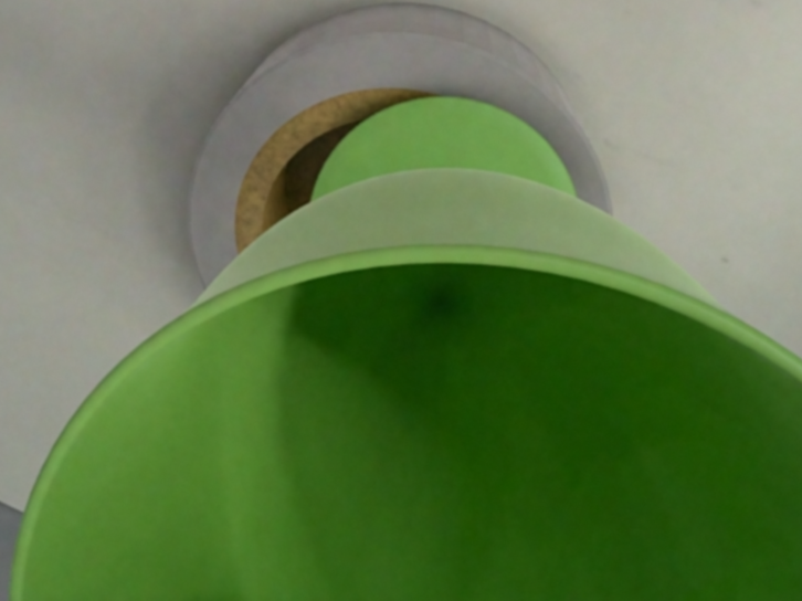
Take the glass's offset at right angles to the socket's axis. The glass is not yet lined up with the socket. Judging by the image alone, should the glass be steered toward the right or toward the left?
Toward the left
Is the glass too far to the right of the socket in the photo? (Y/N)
Y
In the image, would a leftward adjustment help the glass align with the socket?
Yes
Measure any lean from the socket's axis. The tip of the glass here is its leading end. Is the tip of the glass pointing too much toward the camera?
No
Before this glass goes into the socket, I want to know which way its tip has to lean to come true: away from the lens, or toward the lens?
Toward the lens
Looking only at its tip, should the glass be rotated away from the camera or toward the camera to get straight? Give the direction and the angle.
Toward the camera, 12°
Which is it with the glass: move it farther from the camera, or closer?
Move it farther from the camera, 11.6 mm.
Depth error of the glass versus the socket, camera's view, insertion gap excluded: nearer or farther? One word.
nearer
